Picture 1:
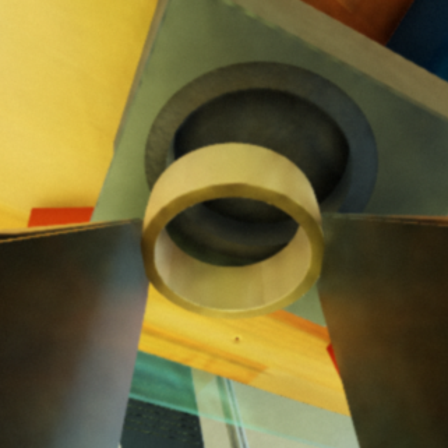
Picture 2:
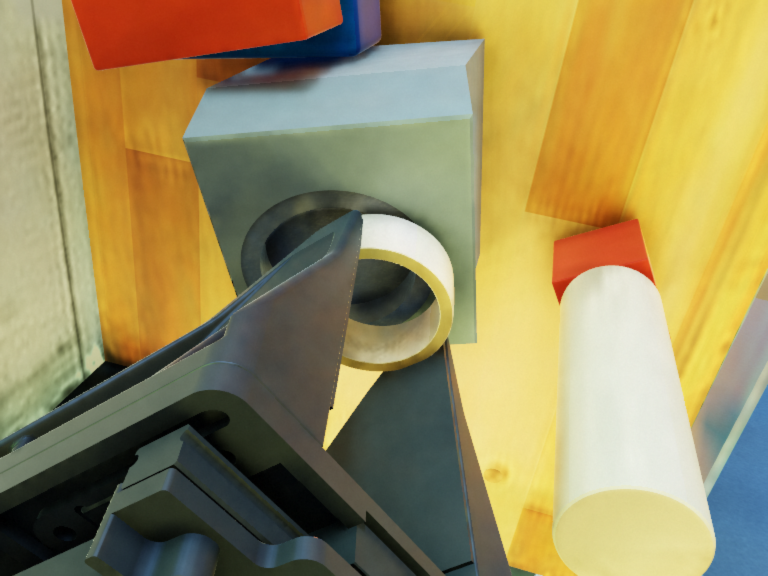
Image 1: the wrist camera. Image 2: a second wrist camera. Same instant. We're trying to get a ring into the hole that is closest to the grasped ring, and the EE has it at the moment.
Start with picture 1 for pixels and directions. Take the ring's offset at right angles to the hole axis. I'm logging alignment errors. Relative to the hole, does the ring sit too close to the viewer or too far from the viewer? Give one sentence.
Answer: It sits too far from the viewer.
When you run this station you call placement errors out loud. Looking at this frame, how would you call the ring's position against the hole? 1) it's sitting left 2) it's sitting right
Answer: 1
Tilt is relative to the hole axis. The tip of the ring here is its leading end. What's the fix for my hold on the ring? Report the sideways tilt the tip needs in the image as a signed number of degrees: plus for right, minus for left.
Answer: 6°
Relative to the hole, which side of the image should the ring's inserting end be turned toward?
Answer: Right
